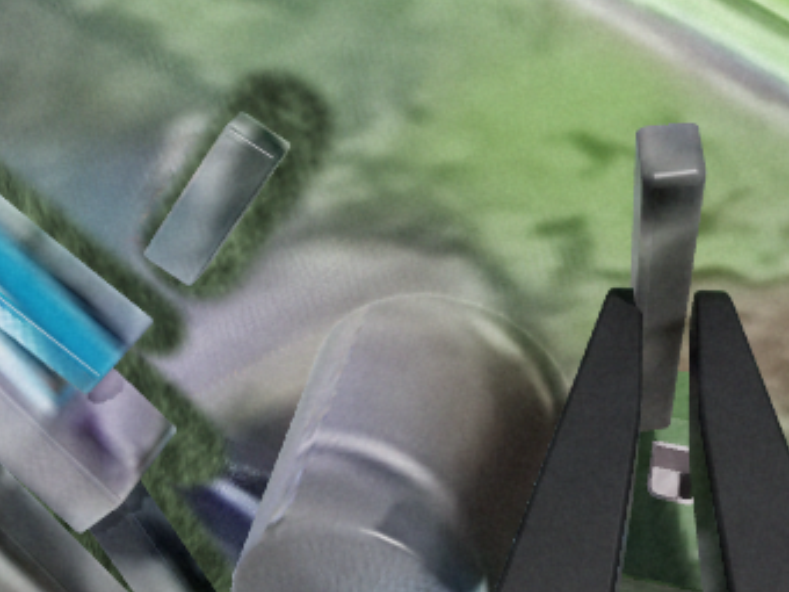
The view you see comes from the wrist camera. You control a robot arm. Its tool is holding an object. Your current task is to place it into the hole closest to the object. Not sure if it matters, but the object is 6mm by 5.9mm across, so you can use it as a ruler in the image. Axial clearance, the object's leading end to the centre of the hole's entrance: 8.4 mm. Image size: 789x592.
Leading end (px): [649, 411]
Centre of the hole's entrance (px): [675, 472]
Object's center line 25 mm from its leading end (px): [654, 347]
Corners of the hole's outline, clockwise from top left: [656, 445], [700, 453], [695, 501], [649, 492]
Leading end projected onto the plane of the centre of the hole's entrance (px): [644, 428]
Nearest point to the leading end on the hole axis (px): [681, 456]

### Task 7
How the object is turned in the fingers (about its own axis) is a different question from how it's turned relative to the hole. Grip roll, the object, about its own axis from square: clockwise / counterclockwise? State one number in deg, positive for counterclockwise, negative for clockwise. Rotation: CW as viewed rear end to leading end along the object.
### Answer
+7

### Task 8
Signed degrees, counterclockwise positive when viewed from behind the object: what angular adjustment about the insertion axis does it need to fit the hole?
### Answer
-15

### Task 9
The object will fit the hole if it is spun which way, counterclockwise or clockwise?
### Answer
clockwise

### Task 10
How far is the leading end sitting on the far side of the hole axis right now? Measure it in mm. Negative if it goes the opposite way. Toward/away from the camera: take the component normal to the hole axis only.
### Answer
+4.2

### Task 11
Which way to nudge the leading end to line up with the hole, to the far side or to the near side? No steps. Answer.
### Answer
Near side
